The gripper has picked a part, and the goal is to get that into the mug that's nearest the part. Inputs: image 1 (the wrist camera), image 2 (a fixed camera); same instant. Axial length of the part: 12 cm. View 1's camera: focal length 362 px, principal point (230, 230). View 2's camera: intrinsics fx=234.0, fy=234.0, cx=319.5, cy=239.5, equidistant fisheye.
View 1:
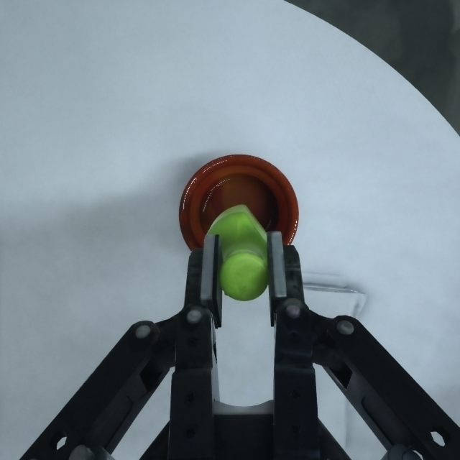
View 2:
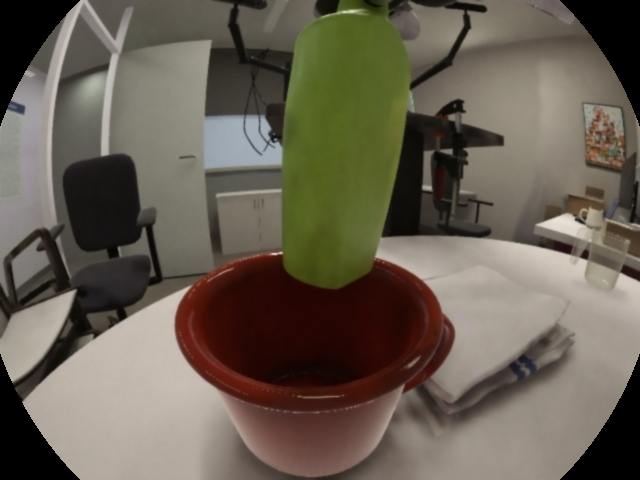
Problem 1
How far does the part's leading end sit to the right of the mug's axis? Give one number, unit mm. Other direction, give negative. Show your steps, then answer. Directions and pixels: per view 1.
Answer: Leading end at (243, 226), mug at (238, 215)
Gap along the axis ≈ 5.6 mm
Pushed straight in, it lands at (243, 226)
Its miss has a component of 5.0 px to the right
Scale that way ≈ 1.33 px/mm
Offset = 5.0 / 1.33 = 3.8 mm
Answer: +3.8
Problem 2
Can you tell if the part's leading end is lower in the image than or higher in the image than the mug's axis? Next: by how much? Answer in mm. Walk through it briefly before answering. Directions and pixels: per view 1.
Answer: Leading end at (243, 226), mug at (238, 215)
Gap along the axis ≈ 5.6 mm
Pushed straight in, it lands at (243, 226)
Its miss has a component of 11.3 px toward the bottom of the picture
Scale that way ≈ 1.32 px/mm
Offset = 11.3 / 1.32 = 8.6 mm
Answer: Lower, 8.6 mm
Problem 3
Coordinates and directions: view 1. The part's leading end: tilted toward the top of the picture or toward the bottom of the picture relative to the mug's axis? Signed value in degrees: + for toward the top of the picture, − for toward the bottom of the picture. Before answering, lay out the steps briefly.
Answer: Leading end at (243, 226)
50 mm back along its center line: (243, 241)
If it were straight, that would be at (244, 230)
The difference has a component of 10.2 px toward the bottom of the picture
At about 1.65 px/mm, that's 10.2 / 1.65 = 6.2 mm
Its back end leans asin(6.2 / 50) = 7° that way, so its leading end points toward the top of the picture
Answer: +7
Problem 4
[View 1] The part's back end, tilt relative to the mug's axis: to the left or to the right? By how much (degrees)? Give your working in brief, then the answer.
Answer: Leading end at (243, 226)
50 mm back along its center line: (243, 241)
If it were straight, that would be at (244, 230)
The difference has a component of 1.0 px to the left
At about 1.66 px/mm, that's 1.0 / 1.66 = 0.6 mm
Its back end leans asin(0.6 / 50) = 1° that way, so its leading end points to the right
Answer: Left, 1 degree
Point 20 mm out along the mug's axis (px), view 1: (238, 215)
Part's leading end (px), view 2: (329, 269)
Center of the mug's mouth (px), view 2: (307, 290)
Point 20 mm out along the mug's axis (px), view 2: (307, 234)
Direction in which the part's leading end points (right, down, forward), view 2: [-0.13, 0.96, 0.27]
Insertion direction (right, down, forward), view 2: [0.00, 0.96, 0.29]
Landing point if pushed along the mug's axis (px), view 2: (328, 283)
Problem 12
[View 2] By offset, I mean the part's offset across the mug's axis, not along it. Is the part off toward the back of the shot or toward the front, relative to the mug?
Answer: Toward the back
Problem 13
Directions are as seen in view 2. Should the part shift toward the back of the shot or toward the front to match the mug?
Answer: Toward the front
